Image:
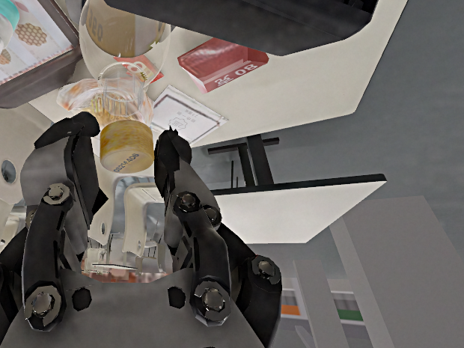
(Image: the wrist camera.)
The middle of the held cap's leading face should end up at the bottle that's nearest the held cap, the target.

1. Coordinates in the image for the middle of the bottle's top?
[122, 104]
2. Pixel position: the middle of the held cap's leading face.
[126, 135]
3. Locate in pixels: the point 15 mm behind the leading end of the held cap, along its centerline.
[127, 159]
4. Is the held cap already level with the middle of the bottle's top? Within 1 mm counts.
No
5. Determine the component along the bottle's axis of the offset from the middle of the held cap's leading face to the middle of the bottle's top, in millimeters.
16 mm
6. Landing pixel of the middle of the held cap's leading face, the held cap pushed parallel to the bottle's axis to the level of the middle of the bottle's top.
[127, 113]
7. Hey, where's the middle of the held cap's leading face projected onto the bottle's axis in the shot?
[121, 127]
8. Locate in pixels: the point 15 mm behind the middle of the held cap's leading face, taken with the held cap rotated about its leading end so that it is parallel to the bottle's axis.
[125, 159]
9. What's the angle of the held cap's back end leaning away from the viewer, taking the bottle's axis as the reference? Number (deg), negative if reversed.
-1
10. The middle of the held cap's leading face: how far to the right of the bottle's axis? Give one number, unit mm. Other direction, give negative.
3
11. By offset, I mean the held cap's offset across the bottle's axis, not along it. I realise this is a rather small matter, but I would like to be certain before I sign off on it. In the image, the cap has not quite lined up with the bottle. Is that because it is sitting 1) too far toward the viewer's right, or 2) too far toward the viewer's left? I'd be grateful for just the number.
1
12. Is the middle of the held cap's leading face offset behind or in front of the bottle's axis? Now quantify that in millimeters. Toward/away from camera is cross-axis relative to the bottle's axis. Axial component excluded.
Behind, 8 mm
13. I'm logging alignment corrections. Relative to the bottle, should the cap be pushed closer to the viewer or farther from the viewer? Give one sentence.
It should be pushed closer to the viewer.
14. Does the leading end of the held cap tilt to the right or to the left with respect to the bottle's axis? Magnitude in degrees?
Left, 3°
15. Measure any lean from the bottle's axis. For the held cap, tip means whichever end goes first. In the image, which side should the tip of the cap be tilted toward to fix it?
Right
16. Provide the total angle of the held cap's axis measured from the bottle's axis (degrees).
4°
